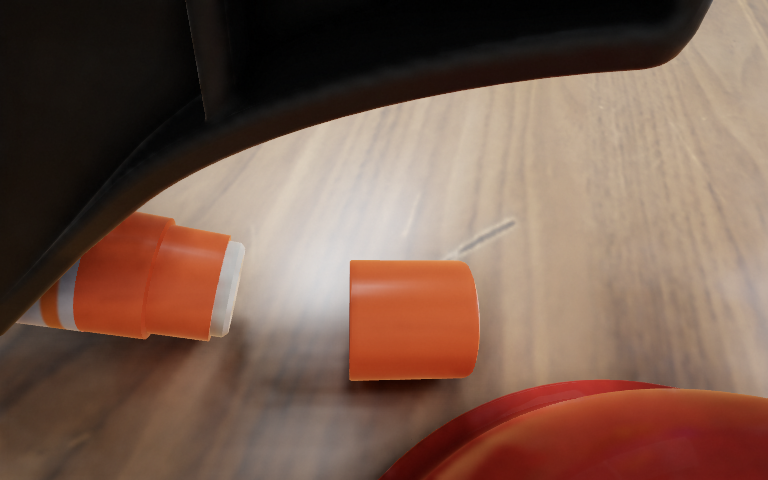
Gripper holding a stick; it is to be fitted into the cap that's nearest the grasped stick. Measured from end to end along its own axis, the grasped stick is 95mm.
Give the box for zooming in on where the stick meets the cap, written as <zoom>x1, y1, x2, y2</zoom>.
<zoom>0, 30, 450, 480</zoom>
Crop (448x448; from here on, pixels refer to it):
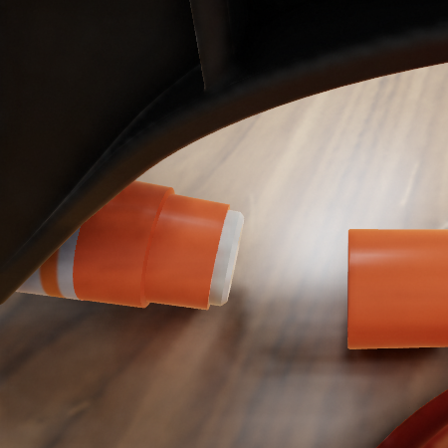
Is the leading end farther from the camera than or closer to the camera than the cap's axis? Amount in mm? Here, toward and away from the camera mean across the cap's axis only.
Unclear from this view: somewhere between 19.0 mm closer and 11.0 mm farther. A closer look or another angle would help.
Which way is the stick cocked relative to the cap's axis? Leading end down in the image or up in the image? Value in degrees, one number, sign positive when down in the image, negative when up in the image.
9
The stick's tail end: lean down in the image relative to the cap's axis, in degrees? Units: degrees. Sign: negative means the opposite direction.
-9
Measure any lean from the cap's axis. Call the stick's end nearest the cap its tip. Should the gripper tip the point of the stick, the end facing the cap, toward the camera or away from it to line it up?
Toward the camera
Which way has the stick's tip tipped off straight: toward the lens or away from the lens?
Away from the lens, by 12°.
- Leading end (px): [235, 259]
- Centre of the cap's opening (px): [348, 287]
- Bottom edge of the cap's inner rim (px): [347, 343]
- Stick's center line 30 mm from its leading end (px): [86, 234]
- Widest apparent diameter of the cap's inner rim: 109 px
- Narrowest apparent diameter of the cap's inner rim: 0 px
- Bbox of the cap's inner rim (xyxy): [347, 234, 348, 343]
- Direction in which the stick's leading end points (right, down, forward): [0.95, 0.19, 0.25]
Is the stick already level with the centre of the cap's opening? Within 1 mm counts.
No
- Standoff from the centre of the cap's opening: 24.8 mm
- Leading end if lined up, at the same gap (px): [233, 289]
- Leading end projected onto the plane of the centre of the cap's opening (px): [348, 258]
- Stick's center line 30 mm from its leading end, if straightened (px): [94, 259]
